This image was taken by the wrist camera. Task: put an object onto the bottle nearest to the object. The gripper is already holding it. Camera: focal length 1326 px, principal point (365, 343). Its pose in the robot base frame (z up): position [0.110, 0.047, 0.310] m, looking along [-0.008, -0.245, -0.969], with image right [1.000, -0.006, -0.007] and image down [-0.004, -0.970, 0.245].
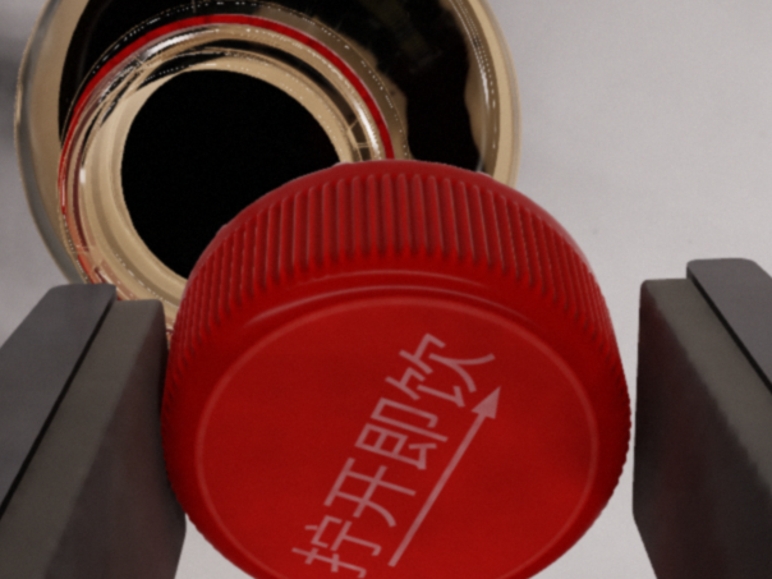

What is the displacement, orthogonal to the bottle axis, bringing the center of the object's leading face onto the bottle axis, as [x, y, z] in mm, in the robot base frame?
[-14.1, 7.4, 0.0]

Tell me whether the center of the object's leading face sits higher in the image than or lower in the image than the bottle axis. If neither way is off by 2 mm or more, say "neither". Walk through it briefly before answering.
Leading end at (390, 346), bottle at (213, 207)
Gap along the axis ≈ 16.7 mm
Pushed straight on, it lands at (388, 296)
Its miss has a component of 88.8 px down in the image
Scale that way ≈ 12.17 px/mm
Offset = 88.8 / 12.17 = 7.3 mm
Answer: Lower

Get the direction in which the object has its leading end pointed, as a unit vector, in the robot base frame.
[-0.02, 0.36, -0.93]

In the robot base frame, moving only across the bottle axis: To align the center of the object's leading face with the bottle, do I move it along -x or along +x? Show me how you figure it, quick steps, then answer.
Move right ≈ -14.1 mm, along [1.00, -0.01, 0.00]
Move down in the image ≈ -7.3 mm, along [-0.01, -1.00, 0.00]
x: -14.1 × 1.0 + -7.3 × -0.01 = -14.0 mm
Answer: -x

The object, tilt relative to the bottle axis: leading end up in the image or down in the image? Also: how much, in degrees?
Up, 21 degrees

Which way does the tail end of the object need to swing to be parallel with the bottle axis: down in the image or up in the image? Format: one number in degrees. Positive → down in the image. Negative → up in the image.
-21

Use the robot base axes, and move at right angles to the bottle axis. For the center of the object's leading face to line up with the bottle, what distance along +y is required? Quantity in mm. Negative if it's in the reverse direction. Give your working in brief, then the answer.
Move right ≈ -14.1 mm, along [1.00, -0.01, 0.00]
Move down in the image ≈ -7.3 mm, along [-0.01, -1.00, 0.00]
y: -14.1 × -0.01 + -7.3 × -1.0 = 7.4 mm
Answer: 7.4
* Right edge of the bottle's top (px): (370, 207)
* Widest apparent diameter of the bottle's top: 316 px
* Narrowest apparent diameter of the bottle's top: 305 px
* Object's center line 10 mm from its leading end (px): (395, 438)
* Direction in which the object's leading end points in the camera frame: [-0.01, -0.58, 0.81]
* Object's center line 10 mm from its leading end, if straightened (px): (392, 386)
